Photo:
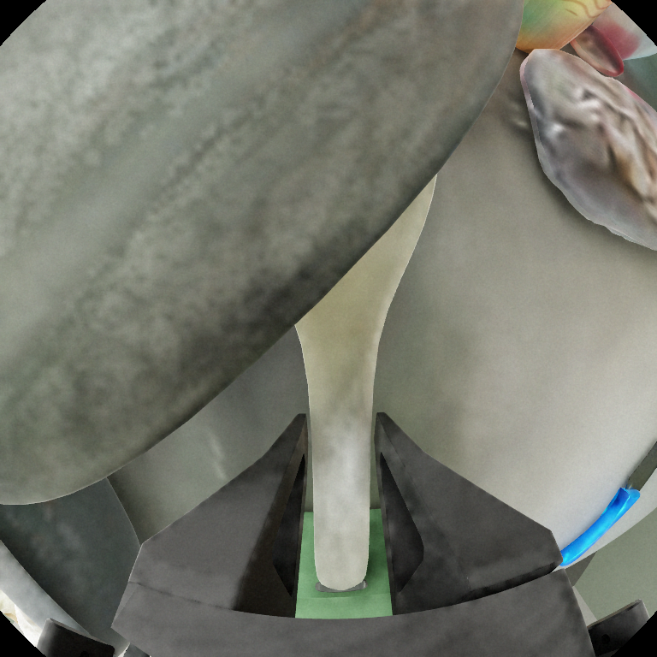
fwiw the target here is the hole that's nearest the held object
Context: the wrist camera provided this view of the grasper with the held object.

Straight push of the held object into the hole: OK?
Not yet. Shift the held object 1.5 mm farther from the camera. Then push it straight in.
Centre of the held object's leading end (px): (341, 584)
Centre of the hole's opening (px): (341, 585)
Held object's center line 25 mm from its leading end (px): (341, 560)
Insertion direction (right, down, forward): [0.03, 0.99, 0.16]
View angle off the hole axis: 31 deg
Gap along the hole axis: 3.4 mm
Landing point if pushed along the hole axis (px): (341, 587)
